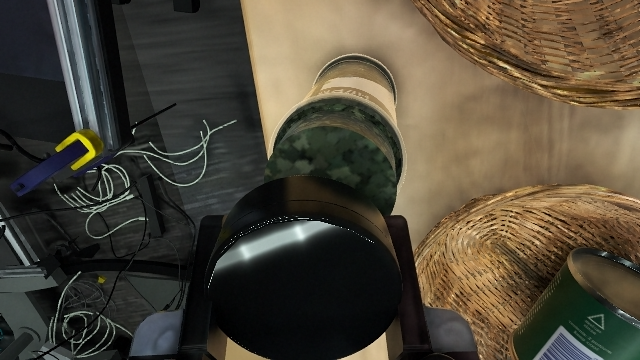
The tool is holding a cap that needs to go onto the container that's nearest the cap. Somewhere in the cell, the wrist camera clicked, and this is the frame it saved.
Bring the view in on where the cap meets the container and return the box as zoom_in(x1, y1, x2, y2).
zoom_in(130, 0, 490, 360)
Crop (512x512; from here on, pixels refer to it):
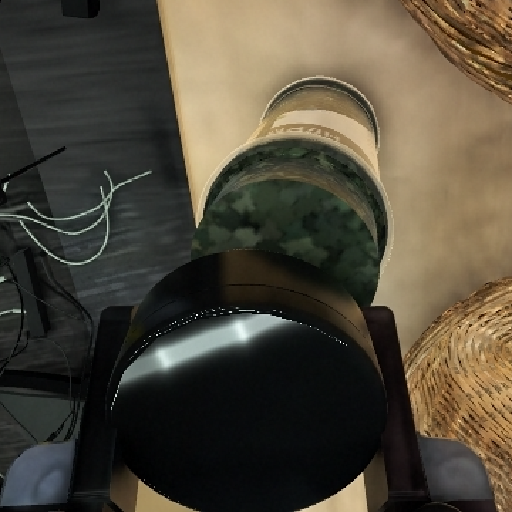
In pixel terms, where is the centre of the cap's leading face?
(249, 356)
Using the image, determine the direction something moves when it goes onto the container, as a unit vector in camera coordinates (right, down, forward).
[0.15, -0.44, 0.89]
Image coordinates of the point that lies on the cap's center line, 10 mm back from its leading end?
(248, 388)
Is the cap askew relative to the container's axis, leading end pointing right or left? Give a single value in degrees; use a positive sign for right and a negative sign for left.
-9
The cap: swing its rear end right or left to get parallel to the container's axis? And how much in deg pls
9° left
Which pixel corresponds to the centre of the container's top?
(282, 270)
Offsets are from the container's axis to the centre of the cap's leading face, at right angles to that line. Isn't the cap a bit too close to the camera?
No
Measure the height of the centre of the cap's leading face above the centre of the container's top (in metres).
0.014
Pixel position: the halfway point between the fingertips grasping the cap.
(250, 313)
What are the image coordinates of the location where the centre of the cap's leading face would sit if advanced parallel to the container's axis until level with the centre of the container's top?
(260, 320)
